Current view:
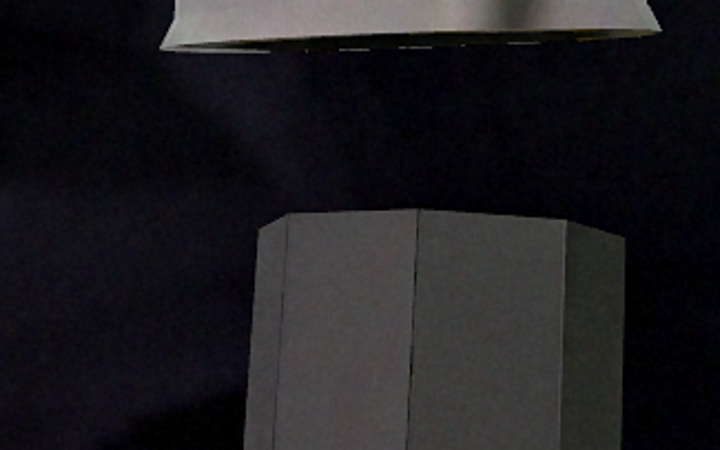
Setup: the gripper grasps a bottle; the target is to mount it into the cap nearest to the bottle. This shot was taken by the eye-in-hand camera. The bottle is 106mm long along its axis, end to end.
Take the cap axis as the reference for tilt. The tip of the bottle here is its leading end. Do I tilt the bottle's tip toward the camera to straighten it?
Yes.
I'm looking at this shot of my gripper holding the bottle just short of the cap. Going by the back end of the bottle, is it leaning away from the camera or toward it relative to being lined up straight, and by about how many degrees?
Toward the camera, 11°
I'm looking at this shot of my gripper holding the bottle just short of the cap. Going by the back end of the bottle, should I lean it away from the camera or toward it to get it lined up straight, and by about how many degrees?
Away from the camera, 11°
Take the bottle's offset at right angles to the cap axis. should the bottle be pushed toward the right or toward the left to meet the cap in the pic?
toward the left
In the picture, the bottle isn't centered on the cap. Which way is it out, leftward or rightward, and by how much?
Rightward, 1.0 mm
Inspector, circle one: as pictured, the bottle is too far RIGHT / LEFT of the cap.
Right
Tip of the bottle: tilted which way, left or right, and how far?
4° to the right
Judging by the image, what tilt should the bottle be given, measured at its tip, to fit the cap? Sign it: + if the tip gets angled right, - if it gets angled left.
-4°
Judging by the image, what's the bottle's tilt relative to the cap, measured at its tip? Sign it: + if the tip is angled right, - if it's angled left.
4°
